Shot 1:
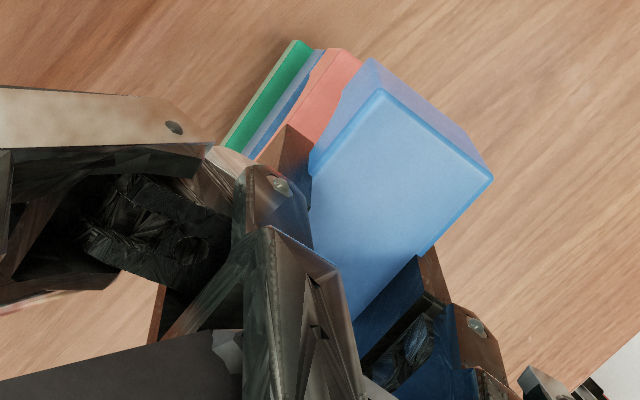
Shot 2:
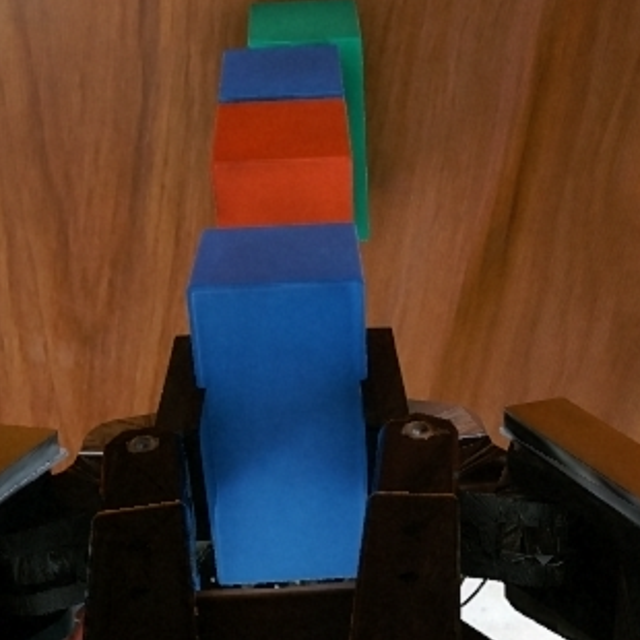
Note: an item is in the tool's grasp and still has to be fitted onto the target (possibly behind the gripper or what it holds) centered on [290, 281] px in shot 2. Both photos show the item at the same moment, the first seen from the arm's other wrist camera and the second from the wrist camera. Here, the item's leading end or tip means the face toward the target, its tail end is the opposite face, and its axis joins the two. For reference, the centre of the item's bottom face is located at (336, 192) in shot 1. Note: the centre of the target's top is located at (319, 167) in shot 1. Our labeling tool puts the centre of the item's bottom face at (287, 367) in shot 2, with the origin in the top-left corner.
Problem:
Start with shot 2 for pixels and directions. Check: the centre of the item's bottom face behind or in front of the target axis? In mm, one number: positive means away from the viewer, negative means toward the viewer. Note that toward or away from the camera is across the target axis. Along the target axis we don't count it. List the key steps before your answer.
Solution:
Shot 2: leading end at (287, 367), target at (290, 281)
Shot 1: leading end at (336, 192), target at (319, 167)
Let g be the gap along the axis, d the offset away from shot 2's camera, and s the offset to the right in shot 2
s ≈ -0.7 mm
In shot 2 it looks 16.9 mm out along the axis: 0.57 g + 0.82 d = 16.9
In shot 1 it looks 0.0 mm across the axis (right is positive): 0.95 d - 0.3 s = 0.0
Solving: g = 30.0 mm, d = -0.2 mm
So: -0.2
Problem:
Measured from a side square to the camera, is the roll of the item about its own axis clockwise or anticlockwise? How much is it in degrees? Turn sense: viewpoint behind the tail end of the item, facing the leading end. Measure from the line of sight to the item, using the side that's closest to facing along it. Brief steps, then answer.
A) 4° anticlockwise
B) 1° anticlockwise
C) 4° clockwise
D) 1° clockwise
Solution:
Across its leading end, its midline runs from (215, 370) to (359, 363)
Square to the camera, that would run from (215, 366) to (359, 367)
So it's rolled about 4° anticlockwise
So: A
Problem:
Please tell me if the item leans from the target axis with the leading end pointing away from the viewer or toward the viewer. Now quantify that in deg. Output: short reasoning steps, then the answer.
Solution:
If it were straight, the item would be seen about 39° from end-on
It's seen about 27° from end-on
Its tail end leans 39 - 27 = 12° toward the viewer, so its leading end points away from the viewer
So: Away, 12°
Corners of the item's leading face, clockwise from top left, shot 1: (369, 53), (467, 132), (307, 309), (214, 247)
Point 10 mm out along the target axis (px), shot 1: (323, 173)
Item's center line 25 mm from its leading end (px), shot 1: (336, 239)
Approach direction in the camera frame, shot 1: [-0.12, -0.23, 0.97]
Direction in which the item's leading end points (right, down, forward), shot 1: [0.02, -0.39, 0.92]
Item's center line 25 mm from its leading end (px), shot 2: (287, 431)
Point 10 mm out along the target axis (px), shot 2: (290, 308)
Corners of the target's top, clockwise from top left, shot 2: (208, 163), (353, 156), (359, 382), (236, 388)
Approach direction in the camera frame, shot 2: [-0.06, -0.62, 0.78]
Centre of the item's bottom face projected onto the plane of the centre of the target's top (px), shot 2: (287, 281)
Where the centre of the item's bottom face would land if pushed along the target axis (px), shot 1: (320, 169)
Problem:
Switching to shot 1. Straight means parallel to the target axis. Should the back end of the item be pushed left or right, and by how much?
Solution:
Right, 8°
